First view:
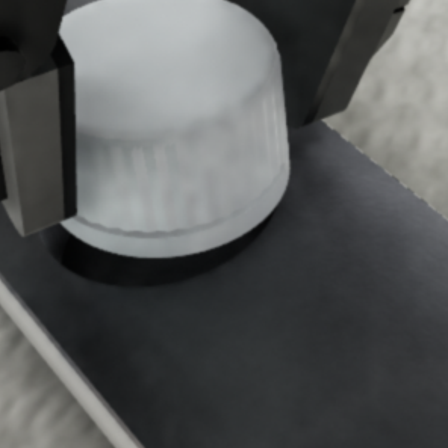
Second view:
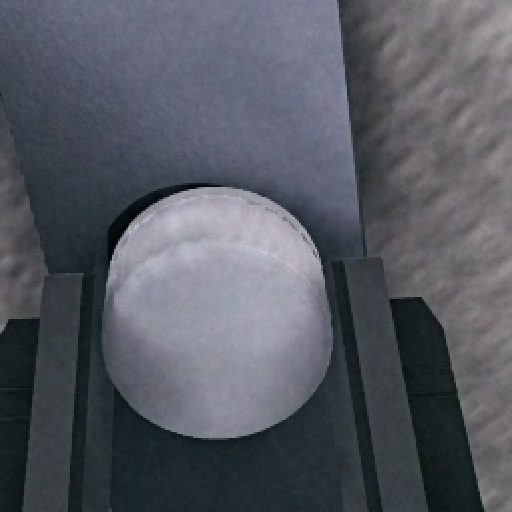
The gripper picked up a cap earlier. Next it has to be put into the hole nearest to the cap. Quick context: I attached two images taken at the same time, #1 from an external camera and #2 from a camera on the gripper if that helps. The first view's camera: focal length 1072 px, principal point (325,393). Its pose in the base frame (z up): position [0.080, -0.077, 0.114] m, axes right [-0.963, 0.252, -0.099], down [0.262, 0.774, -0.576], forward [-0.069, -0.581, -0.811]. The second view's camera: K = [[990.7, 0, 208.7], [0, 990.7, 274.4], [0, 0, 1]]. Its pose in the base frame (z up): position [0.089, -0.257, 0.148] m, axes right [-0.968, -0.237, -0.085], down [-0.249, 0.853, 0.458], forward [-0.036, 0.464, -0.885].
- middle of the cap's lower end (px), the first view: (168,174)
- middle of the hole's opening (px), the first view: (158,193)
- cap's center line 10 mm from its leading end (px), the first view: (157,111)
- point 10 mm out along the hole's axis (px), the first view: (140,135)
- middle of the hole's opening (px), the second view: (201,284)
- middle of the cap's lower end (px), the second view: (215,286)
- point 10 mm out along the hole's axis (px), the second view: (194,317)
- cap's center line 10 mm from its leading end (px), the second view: (216,319)
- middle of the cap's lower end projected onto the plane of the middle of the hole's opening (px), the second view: (216,280)
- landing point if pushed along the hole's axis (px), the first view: (171,183)
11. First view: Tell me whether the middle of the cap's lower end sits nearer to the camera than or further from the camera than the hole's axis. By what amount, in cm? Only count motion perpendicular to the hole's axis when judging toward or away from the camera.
further, 0.12 cm
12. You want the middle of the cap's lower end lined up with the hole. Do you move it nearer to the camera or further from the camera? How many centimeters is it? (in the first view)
nearer, 0.12 cm
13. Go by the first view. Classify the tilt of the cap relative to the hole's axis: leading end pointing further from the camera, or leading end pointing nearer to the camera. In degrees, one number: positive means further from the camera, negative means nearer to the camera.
-1.5
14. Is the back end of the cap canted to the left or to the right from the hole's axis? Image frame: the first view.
right
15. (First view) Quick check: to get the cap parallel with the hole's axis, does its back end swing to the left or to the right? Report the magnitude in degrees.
left, 5.0 degrees
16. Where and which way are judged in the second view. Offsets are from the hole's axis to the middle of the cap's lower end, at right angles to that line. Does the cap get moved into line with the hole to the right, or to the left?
left
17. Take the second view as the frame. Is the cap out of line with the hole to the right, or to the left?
right
